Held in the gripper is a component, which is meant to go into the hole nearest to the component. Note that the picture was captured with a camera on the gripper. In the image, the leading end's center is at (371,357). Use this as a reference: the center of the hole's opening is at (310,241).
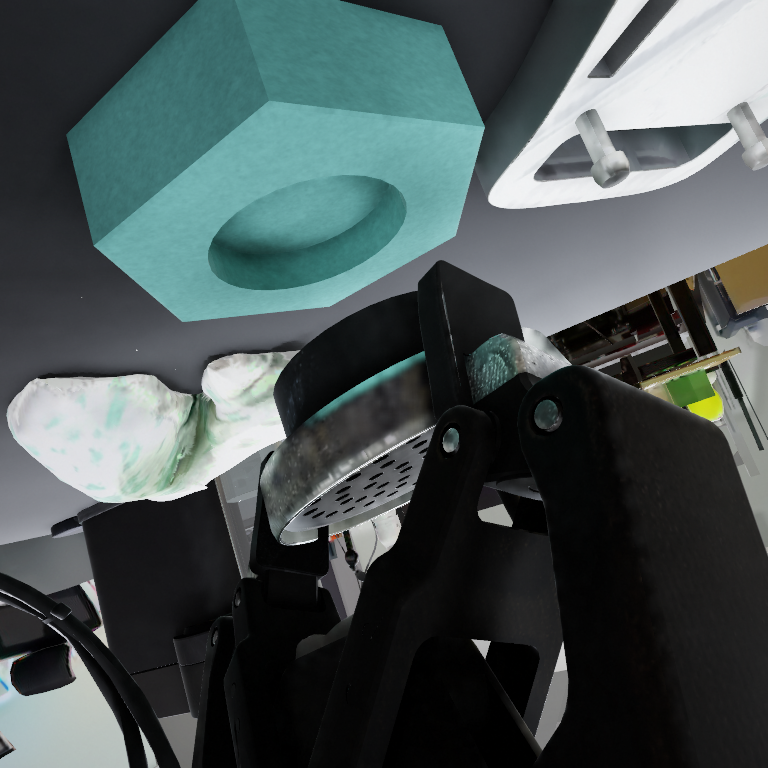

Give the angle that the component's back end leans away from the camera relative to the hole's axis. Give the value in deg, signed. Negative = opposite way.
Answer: -9
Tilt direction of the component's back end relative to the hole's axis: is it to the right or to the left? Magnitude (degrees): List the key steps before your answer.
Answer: Leading end at (371,357)
30 mm back along its center line: (420,445)
If it were straight, that would be at (405,454)
The difference has a component of 16.2 px to the right
At about 3.59 px/mm, that's 16.2 / 3.59 = 4.5 mm
Its back end leans asin(4.5 / 30) = 9° that way, so its leading end points to the left
Answer: Right, 9°
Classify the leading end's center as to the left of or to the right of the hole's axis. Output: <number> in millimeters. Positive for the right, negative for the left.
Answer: 6.5
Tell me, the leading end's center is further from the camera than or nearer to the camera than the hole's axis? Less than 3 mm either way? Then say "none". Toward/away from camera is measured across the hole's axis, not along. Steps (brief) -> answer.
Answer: Leading end at (371,357), hole at (310,241)
Gap along the axis ≈ 46.4 mm
Pushed straight in, it lands at (324,219)
Its miss has a component of 16.2 px nearer to the camera
Scale that way ≈ 1.55 px/mm
Offset = 16.2 / 1.55 = 10.5 mm
Answer: Nearer
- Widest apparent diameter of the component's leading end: 214 px
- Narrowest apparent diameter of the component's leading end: 83 px
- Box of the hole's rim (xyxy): [208, 175, 406, 290]
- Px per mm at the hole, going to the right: 3.1
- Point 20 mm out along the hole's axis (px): (328,295)
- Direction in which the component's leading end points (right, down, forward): [-0.45, -0.83, 0.33]
